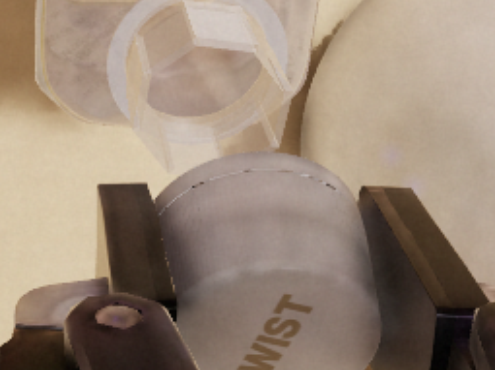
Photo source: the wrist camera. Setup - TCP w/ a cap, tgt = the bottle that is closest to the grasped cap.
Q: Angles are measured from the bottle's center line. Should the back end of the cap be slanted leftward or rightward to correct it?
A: It should be slanted rightward.

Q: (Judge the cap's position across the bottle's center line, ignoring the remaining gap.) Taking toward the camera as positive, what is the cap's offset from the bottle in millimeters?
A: -8 mm

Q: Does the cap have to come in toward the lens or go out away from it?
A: in

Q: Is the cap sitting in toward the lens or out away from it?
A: out

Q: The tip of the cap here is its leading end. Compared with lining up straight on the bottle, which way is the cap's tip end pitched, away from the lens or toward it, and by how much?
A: Toward the lens, 10.6°

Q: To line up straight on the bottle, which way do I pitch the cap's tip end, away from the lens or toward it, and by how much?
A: Away from the lens, 10.6°
